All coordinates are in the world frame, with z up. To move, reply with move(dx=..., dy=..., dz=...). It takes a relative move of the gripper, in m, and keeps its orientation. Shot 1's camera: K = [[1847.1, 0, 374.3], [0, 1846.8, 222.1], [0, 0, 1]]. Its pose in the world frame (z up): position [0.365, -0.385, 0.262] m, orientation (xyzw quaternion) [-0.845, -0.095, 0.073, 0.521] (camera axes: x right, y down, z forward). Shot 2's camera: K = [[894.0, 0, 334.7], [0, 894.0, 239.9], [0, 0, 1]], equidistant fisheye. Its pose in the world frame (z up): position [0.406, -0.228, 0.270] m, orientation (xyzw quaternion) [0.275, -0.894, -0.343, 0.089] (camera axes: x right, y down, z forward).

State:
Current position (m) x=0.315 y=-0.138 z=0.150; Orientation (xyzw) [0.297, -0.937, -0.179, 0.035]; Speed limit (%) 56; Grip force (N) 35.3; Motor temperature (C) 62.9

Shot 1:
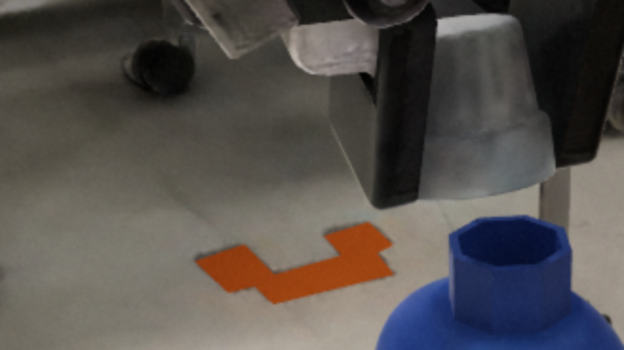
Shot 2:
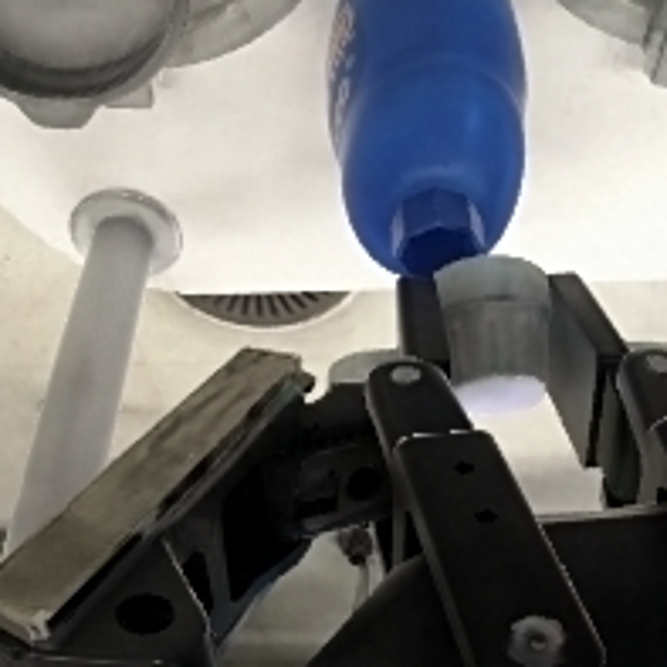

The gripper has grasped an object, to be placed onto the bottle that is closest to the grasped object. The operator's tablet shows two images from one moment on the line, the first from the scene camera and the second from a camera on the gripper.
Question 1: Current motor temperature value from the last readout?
62.9 C
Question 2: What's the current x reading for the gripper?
0.315
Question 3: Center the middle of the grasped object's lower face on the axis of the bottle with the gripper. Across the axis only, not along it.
move(dx=0.004, dy=0.008, dz=0.000)
